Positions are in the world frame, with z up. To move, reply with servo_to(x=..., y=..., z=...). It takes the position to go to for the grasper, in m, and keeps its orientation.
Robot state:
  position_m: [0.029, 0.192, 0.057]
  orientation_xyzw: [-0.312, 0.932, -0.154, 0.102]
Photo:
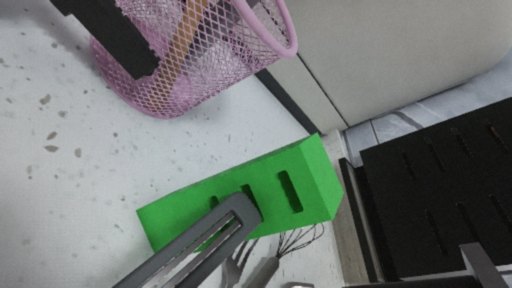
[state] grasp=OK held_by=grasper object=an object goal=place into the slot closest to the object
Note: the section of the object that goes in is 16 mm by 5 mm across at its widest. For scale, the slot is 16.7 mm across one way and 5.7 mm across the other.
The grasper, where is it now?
[0.029, 0.192, 0.057]
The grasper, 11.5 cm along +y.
servo_to(x=0.029, y=0.307, z=0.057)
